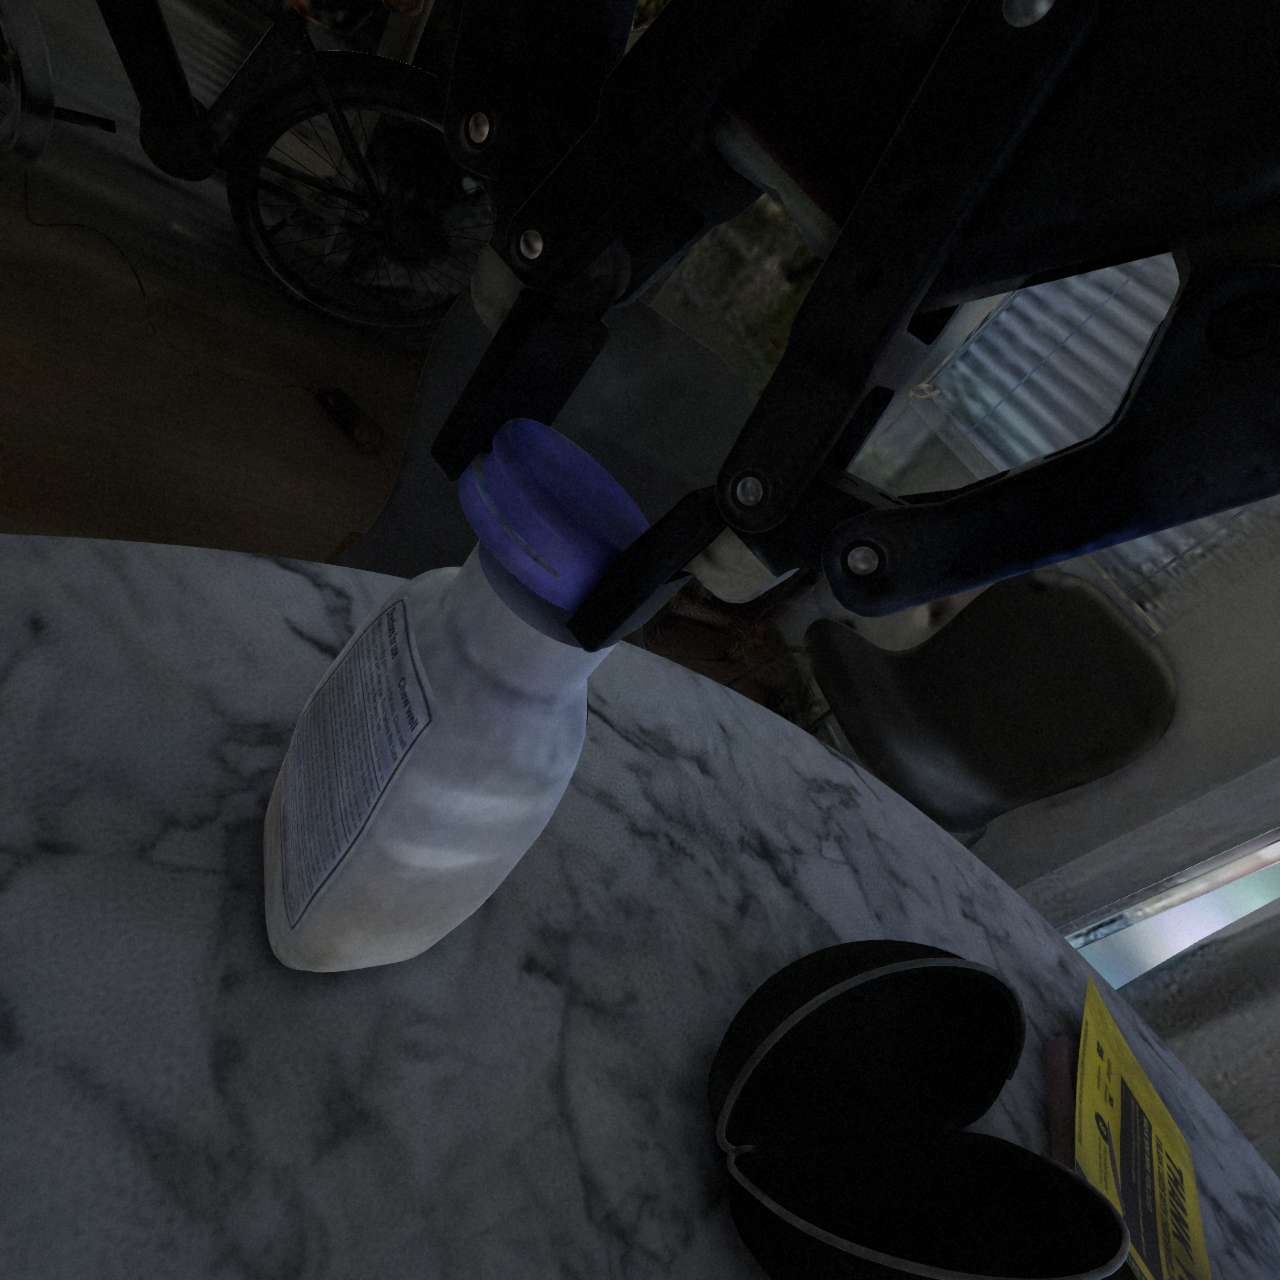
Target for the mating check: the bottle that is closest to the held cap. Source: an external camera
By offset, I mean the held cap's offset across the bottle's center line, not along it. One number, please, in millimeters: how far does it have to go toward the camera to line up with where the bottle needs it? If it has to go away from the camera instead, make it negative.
+1.1 mm
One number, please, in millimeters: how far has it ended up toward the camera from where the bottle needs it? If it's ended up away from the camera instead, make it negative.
-1.1 mm
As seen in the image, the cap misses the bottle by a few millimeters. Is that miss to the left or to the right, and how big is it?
To the left, 7.4 mm
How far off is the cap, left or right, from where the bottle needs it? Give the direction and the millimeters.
7.4 mm left
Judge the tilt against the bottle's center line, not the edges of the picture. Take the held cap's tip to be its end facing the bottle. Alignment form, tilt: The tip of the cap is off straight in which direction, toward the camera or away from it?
The tip is off straight by 8.4° toward the camera.
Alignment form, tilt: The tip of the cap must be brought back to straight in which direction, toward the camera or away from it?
The tip must be brought back 8.4° away from the camera.
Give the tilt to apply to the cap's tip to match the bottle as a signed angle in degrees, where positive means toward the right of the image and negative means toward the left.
+6.8°
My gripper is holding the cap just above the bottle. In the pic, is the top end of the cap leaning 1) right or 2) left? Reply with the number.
1
